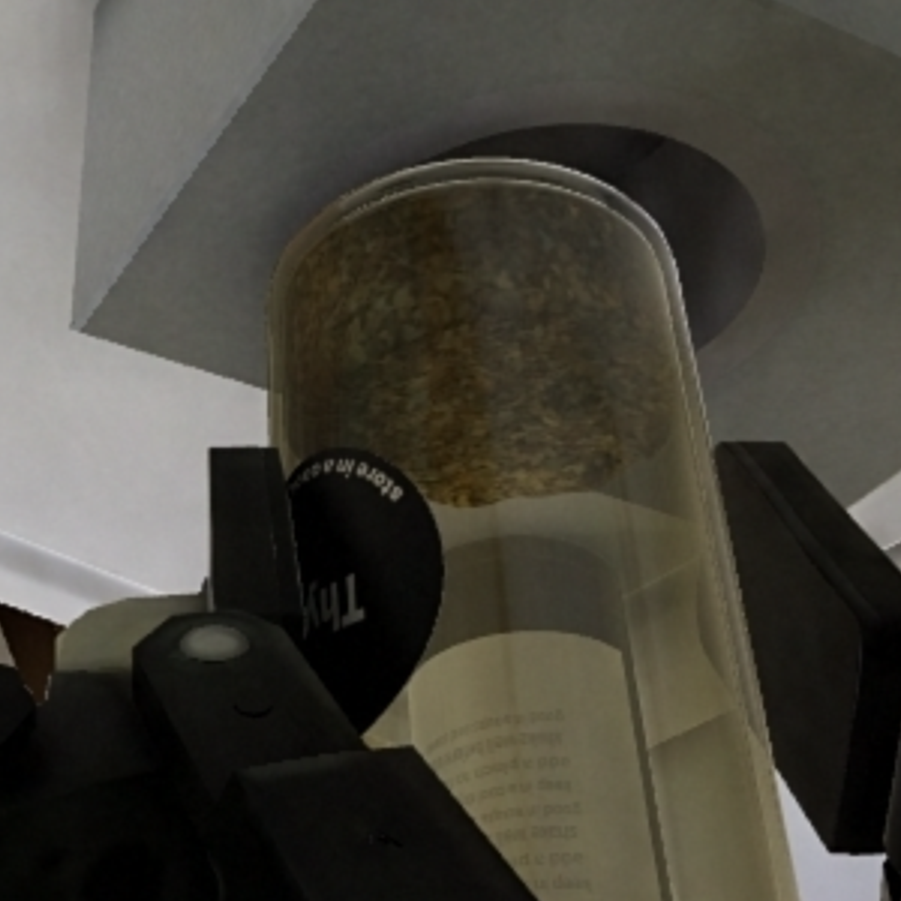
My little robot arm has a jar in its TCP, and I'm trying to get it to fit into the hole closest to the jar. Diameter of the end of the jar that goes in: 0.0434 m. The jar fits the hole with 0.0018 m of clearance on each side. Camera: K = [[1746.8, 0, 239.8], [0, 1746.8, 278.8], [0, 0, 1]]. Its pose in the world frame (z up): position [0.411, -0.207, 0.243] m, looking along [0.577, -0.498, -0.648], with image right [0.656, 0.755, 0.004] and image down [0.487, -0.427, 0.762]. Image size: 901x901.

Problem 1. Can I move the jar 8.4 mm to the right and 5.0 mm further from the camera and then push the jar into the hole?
Not yet. Swing the jar's tail end 4.2° nearer to the camera, pivoting on its leading end. Then make that move, and slide it straight in.
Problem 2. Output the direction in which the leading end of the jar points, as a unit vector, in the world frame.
[-0.06, 0.04, -1.00]
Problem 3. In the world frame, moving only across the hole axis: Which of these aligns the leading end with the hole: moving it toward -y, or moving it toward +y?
+y
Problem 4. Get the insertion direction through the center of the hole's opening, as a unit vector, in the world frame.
[0.00, 0.00, -1.00]
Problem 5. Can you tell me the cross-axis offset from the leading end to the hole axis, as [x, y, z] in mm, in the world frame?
[8.5, 4.9, 0.0]
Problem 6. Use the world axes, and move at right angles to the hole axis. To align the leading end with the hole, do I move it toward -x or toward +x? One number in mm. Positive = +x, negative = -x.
8.5
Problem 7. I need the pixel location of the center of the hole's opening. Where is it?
x=546, y=276
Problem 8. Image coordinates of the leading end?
x=465, y=267
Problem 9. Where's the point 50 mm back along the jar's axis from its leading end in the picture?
x=513, y=711
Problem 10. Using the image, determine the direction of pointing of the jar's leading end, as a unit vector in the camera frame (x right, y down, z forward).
[-0.01, -0.81, 0.59]
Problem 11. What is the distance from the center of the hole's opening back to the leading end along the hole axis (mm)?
1.5 mm
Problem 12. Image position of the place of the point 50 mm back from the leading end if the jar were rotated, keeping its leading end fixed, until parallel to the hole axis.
x=514, y=693
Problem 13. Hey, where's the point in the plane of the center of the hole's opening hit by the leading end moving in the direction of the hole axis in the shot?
x=464, y=256
